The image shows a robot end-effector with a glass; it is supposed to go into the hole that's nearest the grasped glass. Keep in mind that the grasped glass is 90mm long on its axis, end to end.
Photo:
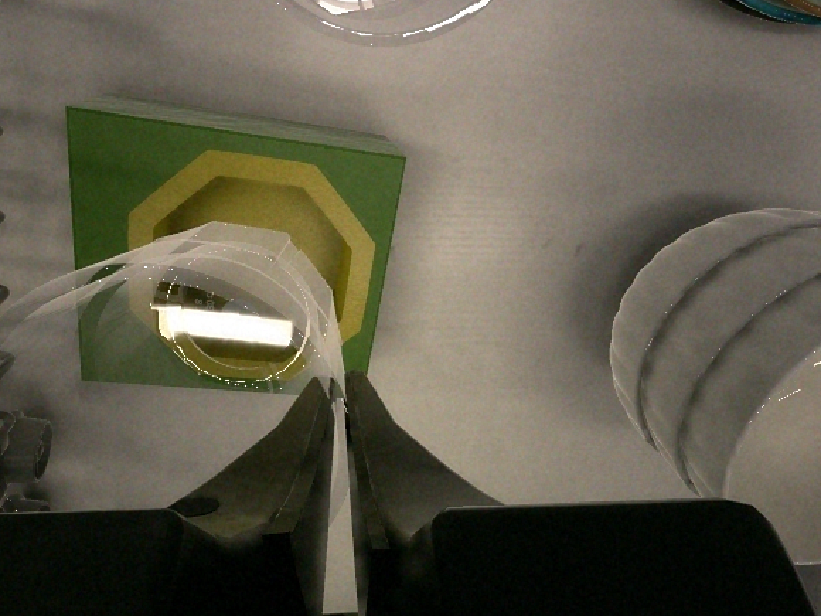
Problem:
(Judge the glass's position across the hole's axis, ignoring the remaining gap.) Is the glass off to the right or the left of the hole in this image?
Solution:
The left
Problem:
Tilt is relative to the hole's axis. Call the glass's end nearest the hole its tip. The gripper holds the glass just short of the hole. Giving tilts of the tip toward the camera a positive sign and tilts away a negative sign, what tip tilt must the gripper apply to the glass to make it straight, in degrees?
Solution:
+3°
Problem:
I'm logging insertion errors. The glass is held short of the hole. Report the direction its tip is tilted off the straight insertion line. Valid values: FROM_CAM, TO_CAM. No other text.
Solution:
FROM_CAM
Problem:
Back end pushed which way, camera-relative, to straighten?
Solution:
Away from the camera.
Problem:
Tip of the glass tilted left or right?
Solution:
Right
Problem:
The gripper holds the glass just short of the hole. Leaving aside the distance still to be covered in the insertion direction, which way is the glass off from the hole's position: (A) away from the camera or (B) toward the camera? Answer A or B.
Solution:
A
